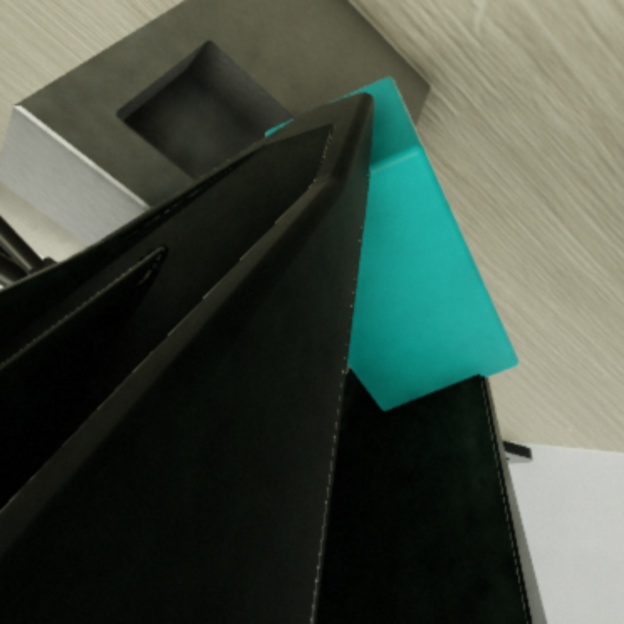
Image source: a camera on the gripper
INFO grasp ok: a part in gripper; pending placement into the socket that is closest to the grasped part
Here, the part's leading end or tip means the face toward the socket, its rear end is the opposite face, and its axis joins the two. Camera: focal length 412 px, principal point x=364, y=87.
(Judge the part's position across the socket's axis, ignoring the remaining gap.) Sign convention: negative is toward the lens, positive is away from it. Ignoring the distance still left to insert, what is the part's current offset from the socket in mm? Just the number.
-9.7
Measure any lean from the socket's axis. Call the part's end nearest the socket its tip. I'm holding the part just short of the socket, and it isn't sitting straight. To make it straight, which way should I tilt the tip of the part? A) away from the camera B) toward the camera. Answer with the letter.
A
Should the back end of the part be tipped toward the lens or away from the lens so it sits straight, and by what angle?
Toward the lens, 35°
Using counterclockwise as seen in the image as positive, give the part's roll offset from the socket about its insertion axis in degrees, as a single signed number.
3
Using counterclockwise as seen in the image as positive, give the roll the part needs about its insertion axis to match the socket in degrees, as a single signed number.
-3
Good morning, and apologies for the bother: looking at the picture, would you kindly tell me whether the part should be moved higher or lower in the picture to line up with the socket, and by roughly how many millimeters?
Higher, by 27.5 mm
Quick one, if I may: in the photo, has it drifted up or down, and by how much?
Down, 27.5 mm
